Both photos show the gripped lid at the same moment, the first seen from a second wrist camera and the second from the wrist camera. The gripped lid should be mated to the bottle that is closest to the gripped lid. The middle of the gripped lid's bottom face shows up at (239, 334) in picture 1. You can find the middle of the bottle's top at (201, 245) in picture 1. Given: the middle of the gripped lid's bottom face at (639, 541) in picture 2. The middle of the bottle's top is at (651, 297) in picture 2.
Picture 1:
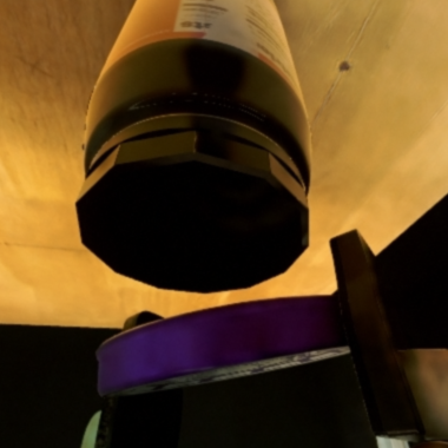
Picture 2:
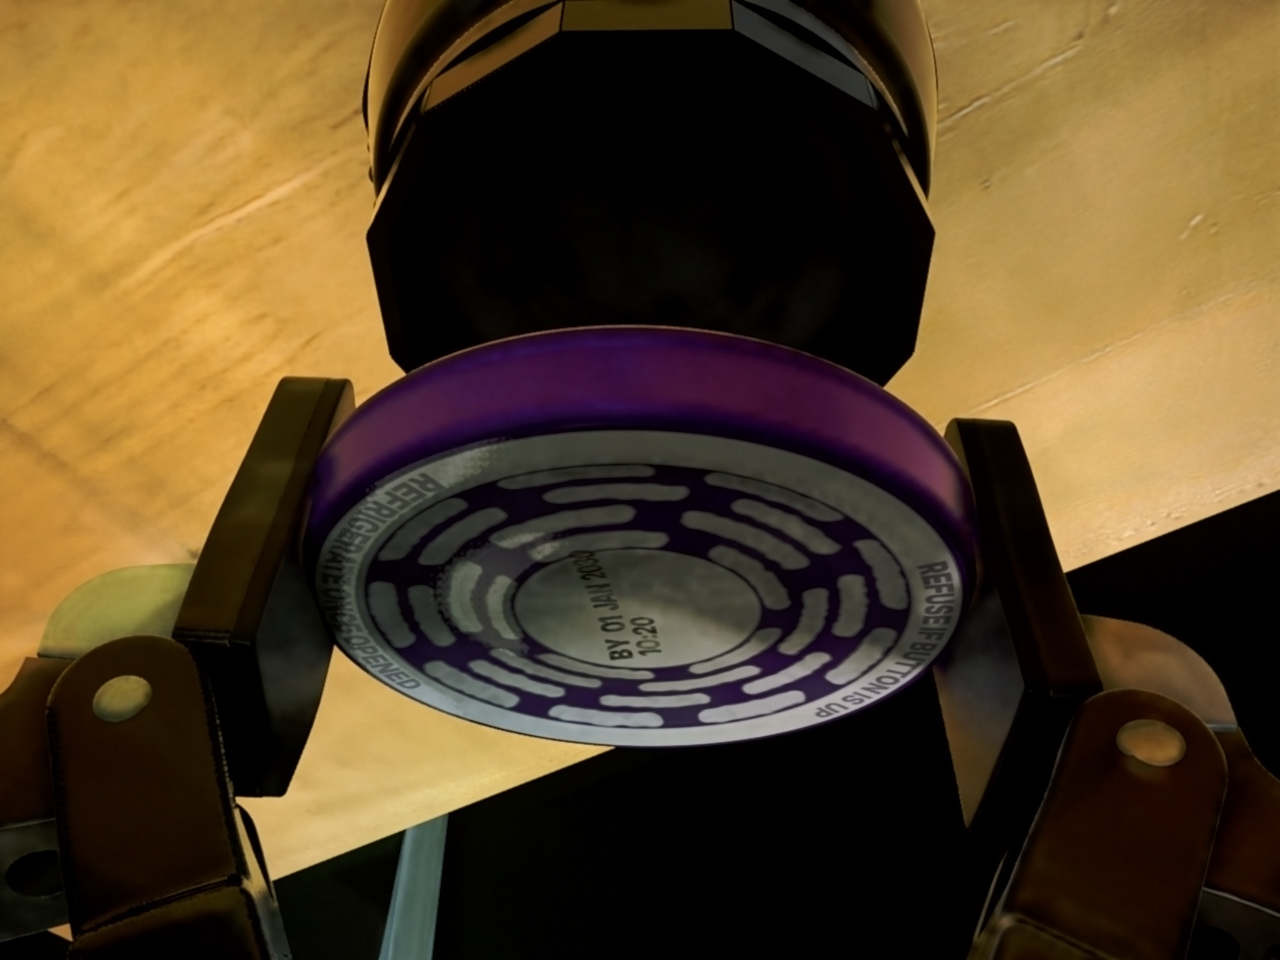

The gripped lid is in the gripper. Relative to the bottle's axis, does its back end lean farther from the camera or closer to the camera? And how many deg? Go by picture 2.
11° farther
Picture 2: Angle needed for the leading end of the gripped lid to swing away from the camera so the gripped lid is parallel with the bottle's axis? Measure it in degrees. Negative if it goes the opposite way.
11
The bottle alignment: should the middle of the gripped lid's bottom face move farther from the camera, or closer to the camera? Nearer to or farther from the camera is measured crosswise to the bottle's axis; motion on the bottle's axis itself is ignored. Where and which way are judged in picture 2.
closer
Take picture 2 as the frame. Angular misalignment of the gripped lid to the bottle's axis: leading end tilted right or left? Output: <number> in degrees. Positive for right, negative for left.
1
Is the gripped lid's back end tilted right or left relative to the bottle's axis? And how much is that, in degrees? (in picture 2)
1° left
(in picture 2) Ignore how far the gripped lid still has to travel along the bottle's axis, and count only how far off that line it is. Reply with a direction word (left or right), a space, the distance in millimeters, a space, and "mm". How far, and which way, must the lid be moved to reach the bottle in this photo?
right 1 mm
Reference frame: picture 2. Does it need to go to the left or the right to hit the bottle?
right
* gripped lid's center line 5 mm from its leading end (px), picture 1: (242, 354)
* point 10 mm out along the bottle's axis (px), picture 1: (200, 277)
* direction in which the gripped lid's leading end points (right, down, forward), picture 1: [-0.18, -0.89, 0.42]
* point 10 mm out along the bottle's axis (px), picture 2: (651, 356)
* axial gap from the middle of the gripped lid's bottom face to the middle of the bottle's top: 21 mm
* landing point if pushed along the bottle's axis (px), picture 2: (640, 410)
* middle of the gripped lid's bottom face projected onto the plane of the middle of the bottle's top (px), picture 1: (237, 268)
